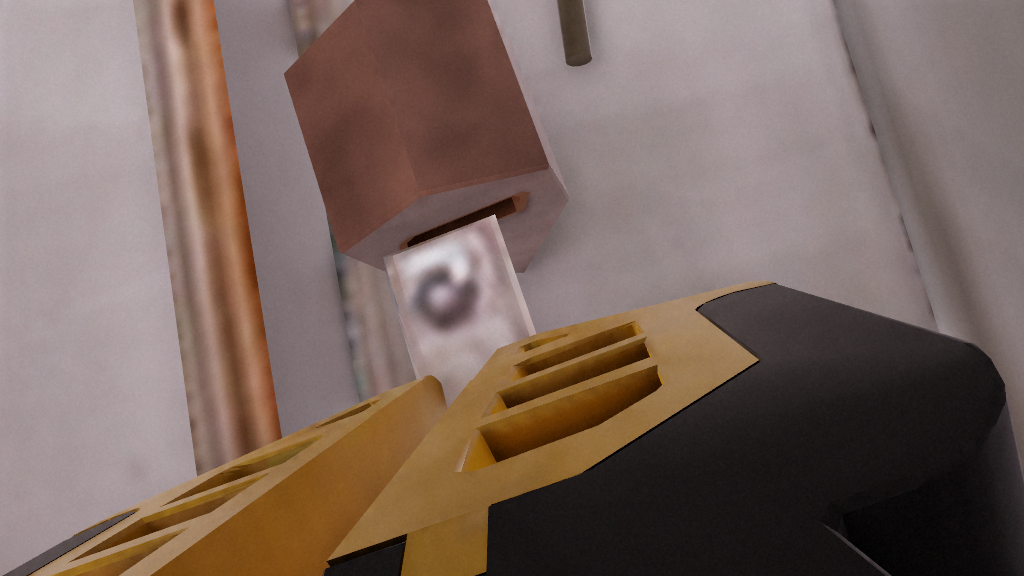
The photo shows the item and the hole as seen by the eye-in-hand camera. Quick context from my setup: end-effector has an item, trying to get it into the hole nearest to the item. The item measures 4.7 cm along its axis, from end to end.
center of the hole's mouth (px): [461, 225]
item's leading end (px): [435, 240]
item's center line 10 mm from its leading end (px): [459, 314]
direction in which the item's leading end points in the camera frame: [-0.31, -0.91, 0.27]
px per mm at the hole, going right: 7.3
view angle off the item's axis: 69°
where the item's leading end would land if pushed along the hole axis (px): [426, 211]
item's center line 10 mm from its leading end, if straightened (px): [461, 315]
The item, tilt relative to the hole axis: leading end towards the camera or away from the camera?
away
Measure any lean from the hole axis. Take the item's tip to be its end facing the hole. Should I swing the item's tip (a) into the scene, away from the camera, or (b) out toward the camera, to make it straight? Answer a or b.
b
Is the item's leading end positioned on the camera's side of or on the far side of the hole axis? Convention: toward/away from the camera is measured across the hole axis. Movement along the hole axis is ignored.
camera's side
